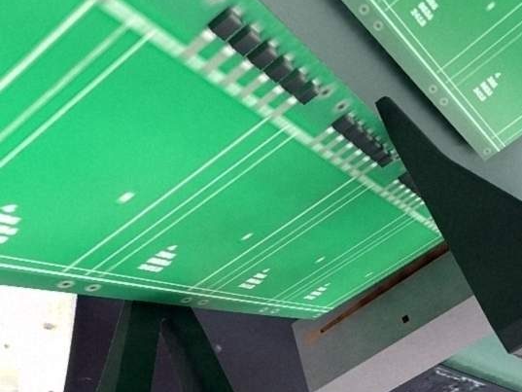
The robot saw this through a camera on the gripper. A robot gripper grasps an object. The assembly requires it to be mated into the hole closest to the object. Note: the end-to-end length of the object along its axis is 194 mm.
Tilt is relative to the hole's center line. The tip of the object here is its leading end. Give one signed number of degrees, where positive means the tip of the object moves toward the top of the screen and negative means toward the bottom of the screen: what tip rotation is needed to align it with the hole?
-2
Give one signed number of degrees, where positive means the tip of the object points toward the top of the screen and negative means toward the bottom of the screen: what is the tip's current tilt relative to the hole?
2
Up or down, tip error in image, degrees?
Up 2°
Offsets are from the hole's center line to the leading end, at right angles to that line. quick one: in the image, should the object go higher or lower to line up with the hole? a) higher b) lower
b
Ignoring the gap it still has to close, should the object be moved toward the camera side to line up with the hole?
No
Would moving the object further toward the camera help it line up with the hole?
No
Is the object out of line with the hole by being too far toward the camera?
Yes
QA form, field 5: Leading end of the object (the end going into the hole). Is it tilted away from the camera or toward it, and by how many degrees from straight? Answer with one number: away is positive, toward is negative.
14°
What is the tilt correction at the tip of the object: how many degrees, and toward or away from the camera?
14° toward the camera
